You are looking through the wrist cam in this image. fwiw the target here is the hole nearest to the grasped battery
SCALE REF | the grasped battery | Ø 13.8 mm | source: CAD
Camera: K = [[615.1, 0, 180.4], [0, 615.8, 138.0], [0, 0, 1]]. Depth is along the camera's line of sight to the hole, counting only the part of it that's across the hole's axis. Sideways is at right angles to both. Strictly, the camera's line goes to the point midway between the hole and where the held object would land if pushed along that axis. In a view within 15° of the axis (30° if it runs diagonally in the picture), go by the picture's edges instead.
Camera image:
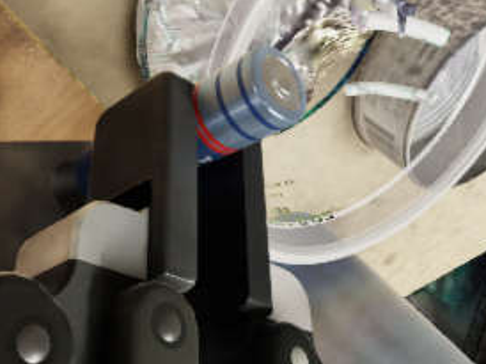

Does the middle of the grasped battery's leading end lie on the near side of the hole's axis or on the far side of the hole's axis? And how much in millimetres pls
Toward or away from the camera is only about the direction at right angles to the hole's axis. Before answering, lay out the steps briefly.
Leading end at [100, 178], hole at [82, 191]
Gap along the axis ≈ 2.5 mm
Pushed straight in, it lands at [93, 183]
Its miss has a component of 13.6 px to the far side
Scale that way ≈ 3.21 px/mm
Offset = 13.6 / 3.21 = 4.2 mm
Answer: 4.2 mm to the far side
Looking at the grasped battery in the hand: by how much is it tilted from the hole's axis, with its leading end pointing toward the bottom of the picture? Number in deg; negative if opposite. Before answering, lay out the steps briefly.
Leading end at [100, 178]
50 mm back along its center line: [285, 80]
If it were straight, that would be at [274, 31]
The difference has a component of 43.0 px toward the bottom of the picture
At about 6.11 px/mm, that's 43.0 / 6.11 = 7.0 mm
Its tail end leans asin(7.0 / 50) = 8° that way, so its leading end points toward the top of the picture
Answer: -8
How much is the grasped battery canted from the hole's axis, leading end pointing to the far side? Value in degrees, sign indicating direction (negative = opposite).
9
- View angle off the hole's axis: 47°
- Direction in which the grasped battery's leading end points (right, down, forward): [-0.67, 0.35, 0.65]
